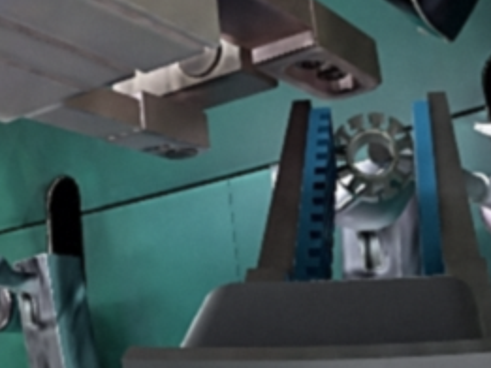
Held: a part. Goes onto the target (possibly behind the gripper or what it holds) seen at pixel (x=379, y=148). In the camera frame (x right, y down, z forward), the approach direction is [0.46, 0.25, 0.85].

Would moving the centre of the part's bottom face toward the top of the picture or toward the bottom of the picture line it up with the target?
up
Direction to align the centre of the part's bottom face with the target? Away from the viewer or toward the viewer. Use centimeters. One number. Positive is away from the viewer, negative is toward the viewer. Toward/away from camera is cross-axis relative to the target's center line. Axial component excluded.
0.22
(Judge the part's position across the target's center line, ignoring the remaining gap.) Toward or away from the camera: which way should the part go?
Away from the camera
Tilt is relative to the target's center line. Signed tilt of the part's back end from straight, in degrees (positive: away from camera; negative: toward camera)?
-21°
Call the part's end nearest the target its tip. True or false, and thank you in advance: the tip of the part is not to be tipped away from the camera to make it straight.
True
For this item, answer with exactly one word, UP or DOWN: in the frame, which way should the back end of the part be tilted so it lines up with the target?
DOWN
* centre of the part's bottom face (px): (373, 161)
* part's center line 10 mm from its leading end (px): (372, 154)
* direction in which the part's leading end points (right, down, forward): [0.08, 0.25, 0.96]
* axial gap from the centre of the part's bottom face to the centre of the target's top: 0.50 cm
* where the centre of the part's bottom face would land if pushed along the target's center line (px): (383, 165)
